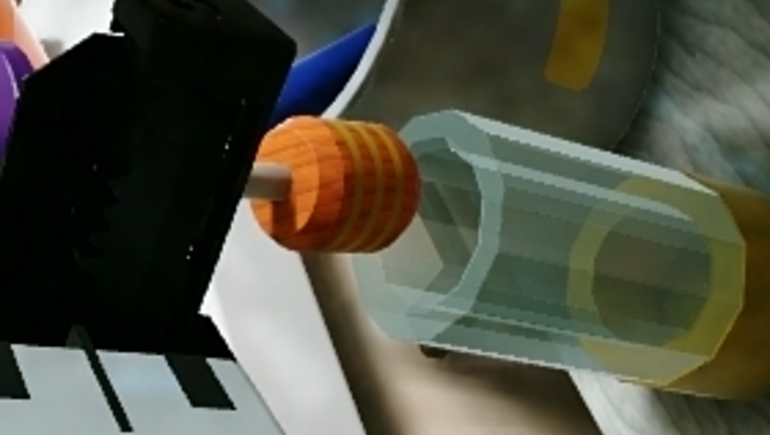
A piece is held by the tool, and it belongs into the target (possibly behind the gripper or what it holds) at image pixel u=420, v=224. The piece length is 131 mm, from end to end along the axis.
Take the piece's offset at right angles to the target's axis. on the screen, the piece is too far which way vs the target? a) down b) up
b
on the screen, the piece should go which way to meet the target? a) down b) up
a
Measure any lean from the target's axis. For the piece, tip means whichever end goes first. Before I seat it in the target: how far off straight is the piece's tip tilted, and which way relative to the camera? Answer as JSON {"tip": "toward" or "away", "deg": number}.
{"tip": "away", "deg": 10}
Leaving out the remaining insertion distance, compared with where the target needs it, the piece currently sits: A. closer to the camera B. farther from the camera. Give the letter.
B
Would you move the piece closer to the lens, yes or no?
Yes
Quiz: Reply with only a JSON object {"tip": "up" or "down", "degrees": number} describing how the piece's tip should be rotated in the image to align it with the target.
{"tip": "down", "degrees": 7}
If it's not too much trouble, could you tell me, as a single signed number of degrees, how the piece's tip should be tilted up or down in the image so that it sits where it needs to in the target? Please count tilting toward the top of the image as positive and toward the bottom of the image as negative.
-7°
